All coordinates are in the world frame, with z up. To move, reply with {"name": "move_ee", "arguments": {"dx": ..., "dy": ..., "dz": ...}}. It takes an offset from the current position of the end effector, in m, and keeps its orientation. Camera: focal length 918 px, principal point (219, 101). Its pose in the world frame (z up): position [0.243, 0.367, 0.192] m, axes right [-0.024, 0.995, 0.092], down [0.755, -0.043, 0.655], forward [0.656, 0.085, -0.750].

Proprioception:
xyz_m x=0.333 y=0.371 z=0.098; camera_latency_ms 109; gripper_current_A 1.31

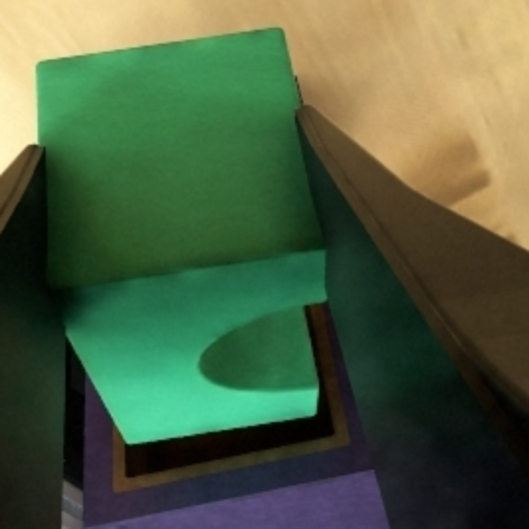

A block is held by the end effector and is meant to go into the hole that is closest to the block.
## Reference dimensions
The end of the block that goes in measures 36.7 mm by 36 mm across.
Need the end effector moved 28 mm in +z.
{"name": "move_ee", "arguments": {"dx": 0.000, "dy": 0.000, "dz": 0.028}}

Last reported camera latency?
109 ms
